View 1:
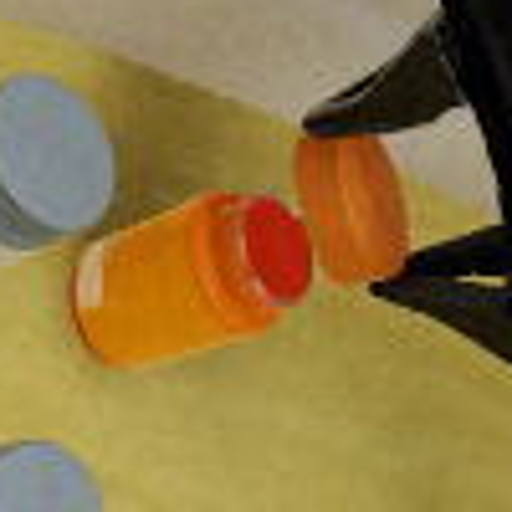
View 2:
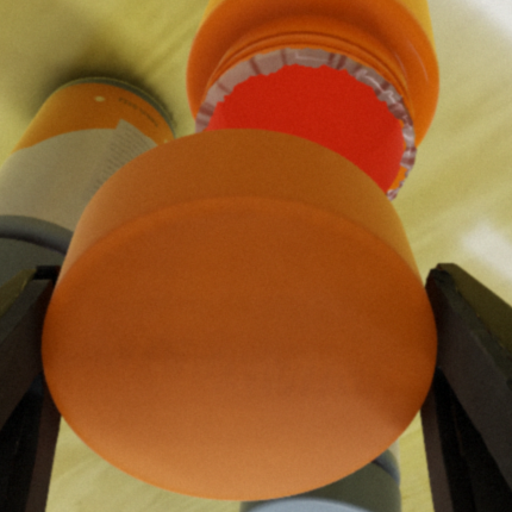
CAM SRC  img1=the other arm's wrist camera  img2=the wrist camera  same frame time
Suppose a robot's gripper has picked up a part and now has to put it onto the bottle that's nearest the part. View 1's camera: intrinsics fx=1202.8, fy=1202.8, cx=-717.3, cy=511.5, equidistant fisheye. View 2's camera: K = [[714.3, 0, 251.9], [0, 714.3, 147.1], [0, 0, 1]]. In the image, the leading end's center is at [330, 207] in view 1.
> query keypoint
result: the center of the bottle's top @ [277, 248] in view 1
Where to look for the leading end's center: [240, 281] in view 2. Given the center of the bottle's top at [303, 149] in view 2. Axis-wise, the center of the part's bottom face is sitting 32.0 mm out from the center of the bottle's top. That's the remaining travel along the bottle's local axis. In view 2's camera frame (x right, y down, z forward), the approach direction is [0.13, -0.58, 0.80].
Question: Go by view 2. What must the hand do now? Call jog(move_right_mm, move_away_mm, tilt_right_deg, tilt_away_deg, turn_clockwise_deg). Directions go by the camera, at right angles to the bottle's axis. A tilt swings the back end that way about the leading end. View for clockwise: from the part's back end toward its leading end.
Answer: jog(6.9, -2.3, -7, 10, 0)
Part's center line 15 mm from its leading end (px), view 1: [368, 198]
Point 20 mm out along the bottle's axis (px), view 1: [317, 234]
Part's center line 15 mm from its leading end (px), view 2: [240, 352]
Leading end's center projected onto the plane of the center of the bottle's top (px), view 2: [264, 154]
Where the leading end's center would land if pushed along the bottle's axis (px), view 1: [265, 232]
